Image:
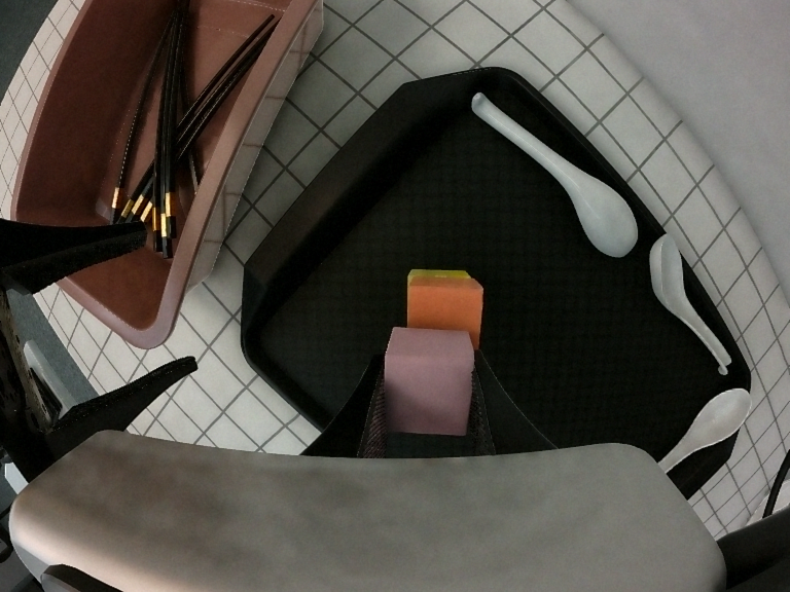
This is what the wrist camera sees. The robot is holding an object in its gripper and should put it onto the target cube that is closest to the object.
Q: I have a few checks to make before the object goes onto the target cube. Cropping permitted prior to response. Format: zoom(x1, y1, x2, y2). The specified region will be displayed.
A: zoom(320, 250, 570, 500)
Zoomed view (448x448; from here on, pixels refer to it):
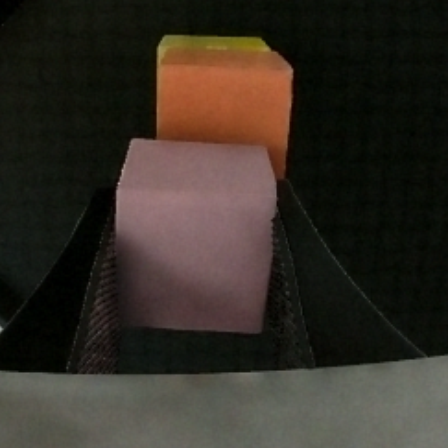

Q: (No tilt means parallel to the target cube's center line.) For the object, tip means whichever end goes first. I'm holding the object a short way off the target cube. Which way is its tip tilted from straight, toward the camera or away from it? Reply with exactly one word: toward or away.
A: toward

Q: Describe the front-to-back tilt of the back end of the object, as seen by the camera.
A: Leaning away from the camera

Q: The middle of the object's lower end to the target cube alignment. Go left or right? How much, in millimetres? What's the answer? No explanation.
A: 7.7 mm right

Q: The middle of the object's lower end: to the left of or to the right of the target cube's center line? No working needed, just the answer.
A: Left

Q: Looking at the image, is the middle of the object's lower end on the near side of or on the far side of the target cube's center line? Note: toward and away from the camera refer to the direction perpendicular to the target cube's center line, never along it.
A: Far side

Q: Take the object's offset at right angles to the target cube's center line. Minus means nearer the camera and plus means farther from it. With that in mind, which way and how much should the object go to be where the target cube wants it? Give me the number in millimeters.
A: -17.9 mm

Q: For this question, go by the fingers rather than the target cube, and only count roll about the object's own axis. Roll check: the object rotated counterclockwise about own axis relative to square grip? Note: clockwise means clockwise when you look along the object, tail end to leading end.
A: No

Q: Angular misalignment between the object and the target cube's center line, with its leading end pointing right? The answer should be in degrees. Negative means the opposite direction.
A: -1

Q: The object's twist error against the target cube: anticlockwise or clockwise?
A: The twist error is clockwise.

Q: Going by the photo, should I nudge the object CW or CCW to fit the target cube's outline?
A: Nudge it 2° CCW.
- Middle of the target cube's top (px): (223, 132)
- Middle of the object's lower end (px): (194, 203)
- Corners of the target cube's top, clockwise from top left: (157, 63), (293, 67), (285, 198), (155, 194)
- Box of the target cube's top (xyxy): [155, 63, 293, 198]
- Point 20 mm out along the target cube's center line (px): (225, 153)

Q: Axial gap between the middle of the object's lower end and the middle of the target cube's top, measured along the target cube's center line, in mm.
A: Unclear from nearly end-on: probably 1 to 20 mm. A look from the side would help.
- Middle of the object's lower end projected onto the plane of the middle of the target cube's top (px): (194, 198)
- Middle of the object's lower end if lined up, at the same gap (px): (224, 136)
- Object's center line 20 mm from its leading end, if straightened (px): (192, 232)
